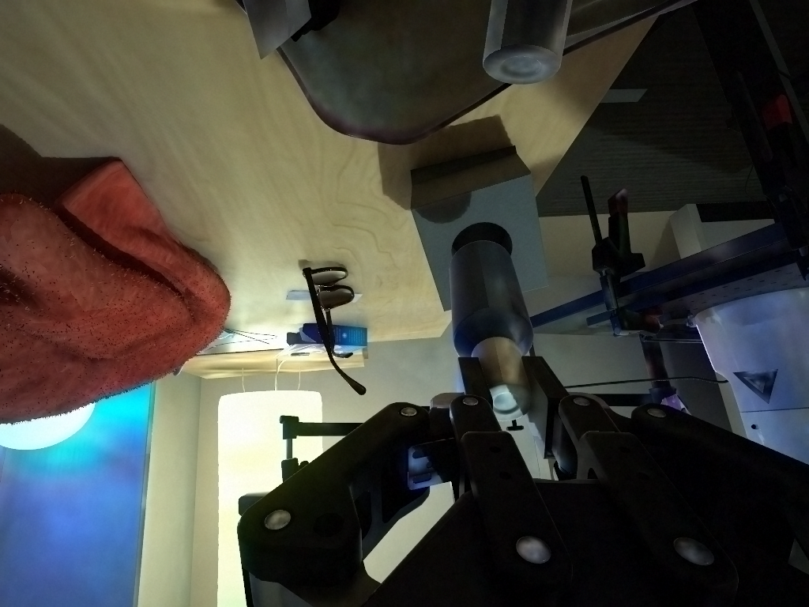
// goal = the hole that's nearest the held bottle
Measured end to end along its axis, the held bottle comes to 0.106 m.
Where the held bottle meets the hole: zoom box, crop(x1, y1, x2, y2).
crop(270, 130, 630, 490)
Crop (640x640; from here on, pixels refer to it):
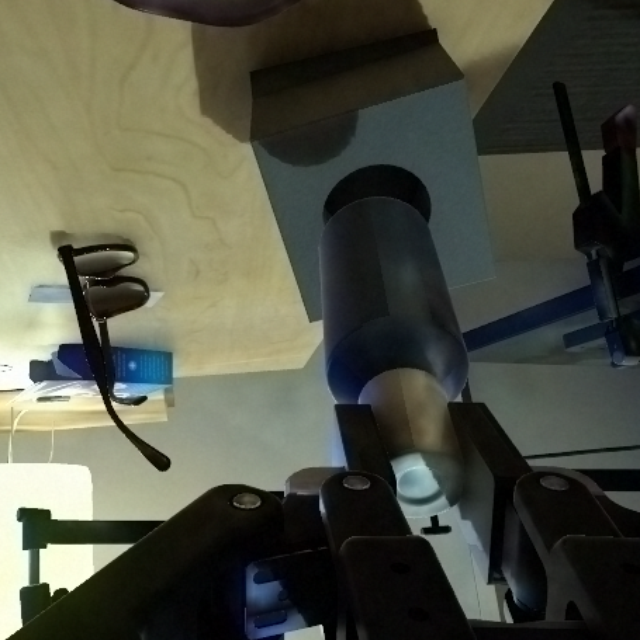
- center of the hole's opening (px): (376, 213)
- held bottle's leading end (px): (373, 243)
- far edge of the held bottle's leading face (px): (385, 286)
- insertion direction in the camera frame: [0.04, -0.54, 0.84]
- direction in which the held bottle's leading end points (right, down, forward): [0.05, -0.55, 0.83]
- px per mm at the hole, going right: 2.8
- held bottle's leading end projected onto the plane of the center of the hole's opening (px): (363, 202)

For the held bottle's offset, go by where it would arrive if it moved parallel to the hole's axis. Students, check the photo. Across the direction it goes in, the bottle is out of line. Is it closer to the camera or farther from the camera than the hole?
Closer

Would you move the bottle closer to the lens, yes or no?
No

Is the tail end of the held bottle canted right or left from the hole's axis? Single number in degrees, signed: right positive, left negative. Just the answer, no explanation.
-1

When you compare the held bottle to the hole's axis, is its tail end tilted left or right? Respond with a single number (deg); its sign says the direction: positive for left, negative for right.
1
